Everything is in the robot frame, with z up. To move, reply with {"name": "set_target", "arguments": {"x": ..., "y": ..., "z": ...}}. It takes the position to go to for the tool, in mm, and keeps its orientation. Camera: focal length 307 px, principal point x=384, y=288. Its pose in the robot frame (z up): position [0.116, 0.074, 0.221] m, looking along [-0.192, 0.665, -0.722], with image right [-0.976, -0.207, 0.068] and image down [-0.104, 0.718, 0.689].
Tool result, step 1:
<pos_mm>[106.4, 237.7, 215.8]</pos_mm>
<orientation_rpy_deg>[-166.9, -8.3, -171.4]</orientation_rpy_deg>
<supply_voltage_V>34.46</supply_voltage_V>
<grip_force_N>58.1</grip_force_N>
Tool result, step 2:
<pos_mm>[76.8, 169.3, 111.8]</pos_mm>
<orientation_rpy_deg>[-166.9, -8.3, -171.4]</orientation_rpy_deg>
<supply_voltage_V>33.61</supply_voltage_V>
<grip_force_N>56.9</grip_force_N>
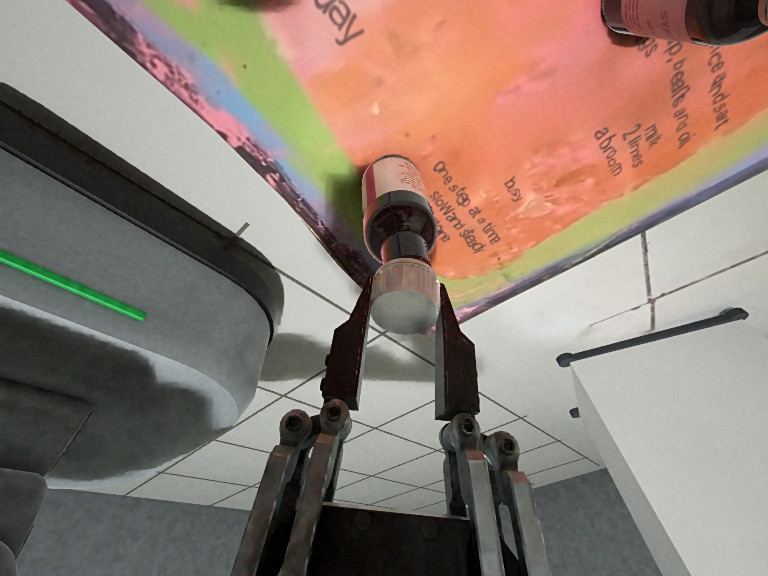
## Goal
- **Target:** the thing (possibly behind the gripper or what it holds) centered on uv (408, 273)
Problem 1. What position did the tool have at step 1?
[106.4, 237.7, 215.8]
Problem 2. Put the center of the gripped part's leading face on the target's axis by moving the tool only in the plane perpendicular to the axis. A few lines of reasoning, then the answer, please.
Now at [76.8, 169.3, 111.8]
Move by [-1.9, -0.5, 0.0]
x: 76.8 - 1.9 = 74.9
y: 169.3 - 0.5 = 168.8
z: 111.8 + 0.0 = 111.8
Final answer: {"name": "set_target", "arguments": {"x": 74.9, "y": 168.8, "z": 111.8}}
